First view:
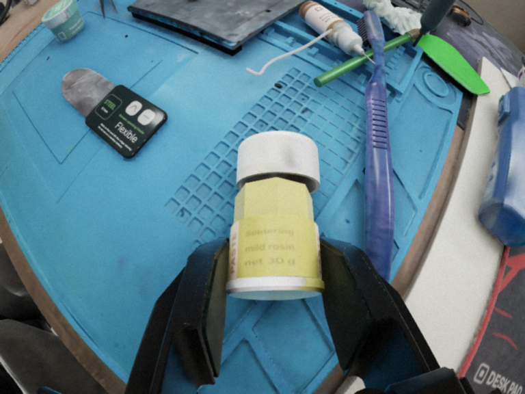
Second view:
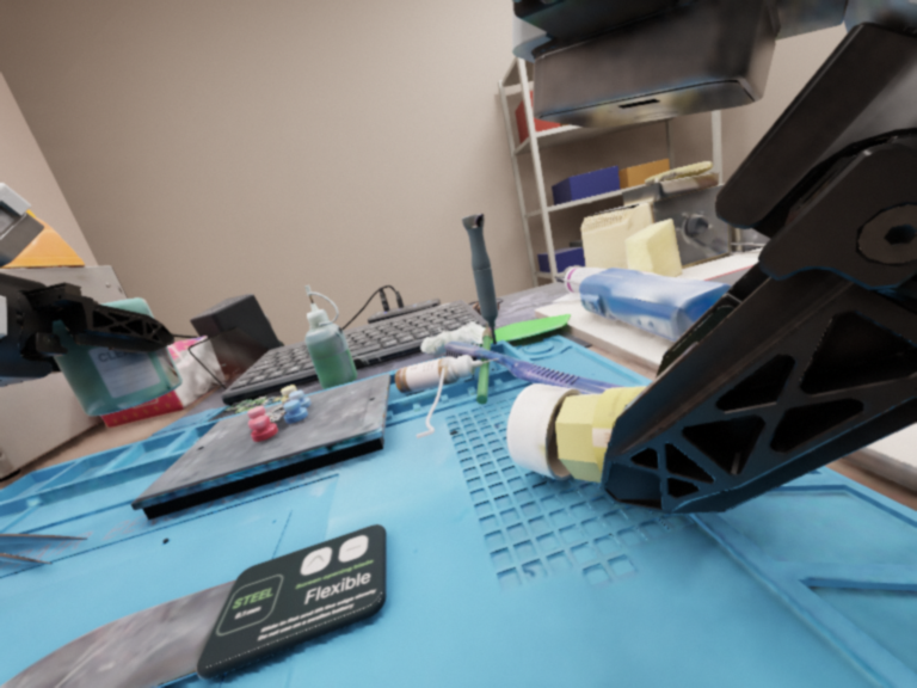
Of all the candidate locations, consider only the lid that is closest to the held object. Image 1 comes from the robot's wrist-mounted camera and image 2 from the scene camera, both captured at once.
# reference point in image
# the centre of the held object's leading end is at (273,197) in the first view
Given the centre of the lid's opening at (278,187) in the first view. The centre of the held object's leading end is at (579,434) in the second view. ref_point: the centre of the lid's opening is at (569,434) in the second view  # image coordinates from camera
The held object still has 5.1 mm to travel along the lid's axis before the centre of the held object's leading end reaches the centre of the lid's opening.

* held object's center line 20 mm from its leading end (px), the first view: (274,246)
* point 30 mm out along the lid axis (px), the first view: (278,261)
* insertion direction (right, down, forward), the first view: [0.01, -0.96, 0.28]
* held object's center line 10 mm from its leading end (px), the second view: (605,436)
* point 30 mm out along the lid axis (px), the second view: (655,456)
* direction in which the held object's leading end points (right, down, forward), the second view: [-0.65, 0.14, 0.75]
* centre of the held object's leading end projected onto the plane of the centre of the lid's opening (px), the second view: (566,431)
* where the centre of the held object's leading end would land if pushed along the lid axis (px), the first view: (273,185)
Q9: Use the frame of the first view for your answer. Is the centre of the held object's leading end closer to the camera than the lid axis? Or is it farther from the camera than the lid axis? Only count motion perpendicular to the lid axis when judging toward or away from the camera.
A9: closer
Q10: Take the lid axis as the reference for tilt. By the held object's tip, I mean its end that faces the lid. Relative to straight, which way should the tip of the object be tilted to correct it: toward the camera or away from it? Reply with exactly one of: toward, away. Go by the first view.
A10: toward
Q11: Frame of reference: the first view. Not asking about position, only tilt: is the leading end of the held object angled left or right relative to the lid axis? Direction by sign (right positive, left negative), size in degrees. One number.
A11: -1
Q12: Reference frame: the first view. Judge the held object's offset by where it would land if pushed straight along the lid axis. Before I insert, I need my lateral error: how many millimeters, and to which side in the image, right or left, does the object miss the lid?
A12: 1.8 mm, left
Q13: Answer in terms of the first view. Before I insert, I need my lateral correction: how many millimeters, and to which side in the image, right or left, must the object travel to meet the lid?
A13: 1.8 mm, right
